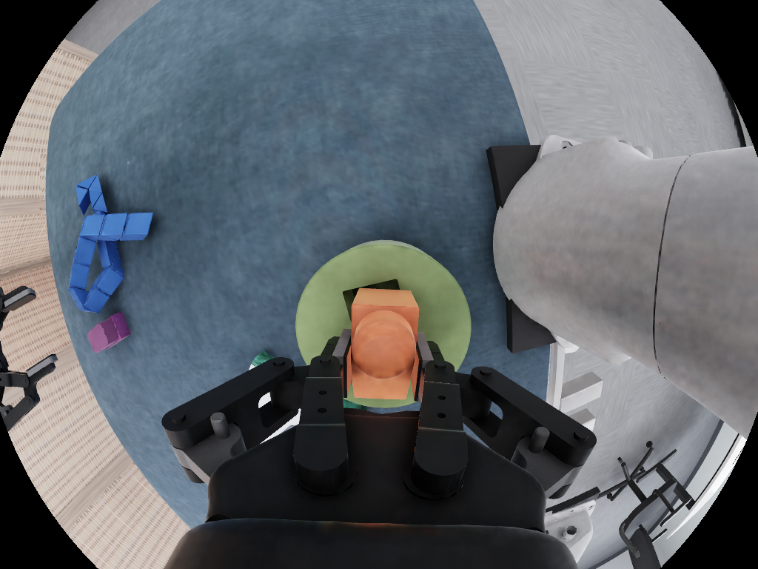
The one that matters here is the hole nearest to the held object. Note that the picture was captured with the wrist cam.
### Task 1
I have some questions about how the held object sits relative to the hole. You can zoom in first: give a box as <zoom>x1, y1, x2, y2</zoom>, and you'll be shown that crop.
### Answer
<zoom>290, 230, 480, 420</zoom>
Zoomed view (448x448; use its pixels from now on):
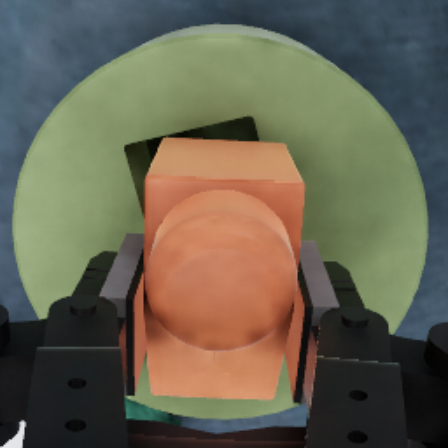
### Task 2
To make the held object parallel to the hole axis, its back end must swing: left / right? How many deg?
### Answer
0°
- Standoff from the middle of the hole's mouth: 1.4 mm
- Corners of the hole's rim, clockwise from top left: (122, 145), (252, 114), (306, 341), (188, 364)
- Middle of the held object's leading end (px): (219, 258)
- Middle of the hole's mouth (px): (218, 249)
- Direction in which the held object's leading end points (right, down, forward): [0.03, -0.19, 0.98]
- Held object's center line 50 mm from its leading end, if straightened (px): (212, 360)
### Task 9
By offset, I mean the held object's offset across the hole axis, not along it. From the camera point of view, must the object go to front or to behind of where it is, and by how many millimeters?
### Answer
To front, 2.0 mm
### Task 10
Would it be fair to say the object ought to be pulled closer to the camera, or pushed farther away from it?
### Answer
pulled
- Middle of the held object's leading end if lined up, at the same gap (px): (218, 251)
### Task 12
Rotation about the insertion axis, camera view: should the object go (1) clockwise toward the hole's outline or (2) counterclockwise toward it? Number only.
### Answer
2
